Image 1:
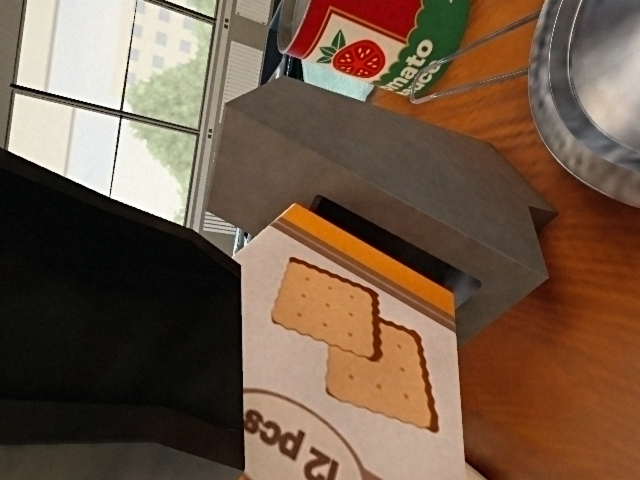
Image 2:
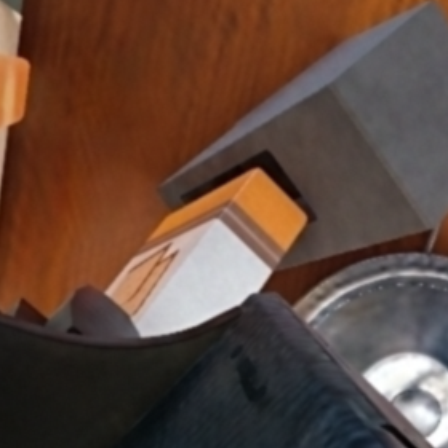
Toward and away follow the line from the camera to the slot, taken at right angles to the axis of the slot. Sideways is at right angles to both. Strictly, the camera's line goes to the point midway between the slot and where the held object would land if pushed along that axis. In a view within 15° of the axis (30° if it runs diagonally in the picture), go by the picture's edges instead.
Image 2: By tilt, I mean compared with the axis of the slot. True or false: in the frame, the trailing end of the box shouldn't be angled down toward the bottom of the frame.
True
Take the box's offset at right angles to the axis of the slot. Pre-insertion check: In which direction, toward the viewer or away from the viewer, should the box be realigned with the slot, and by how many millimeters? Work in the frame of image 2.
Away from the viewer, 6 mm
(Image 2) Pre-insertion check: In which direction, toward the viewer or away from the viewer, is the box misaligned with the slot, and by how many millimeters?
Toward the viewer, 6 mm
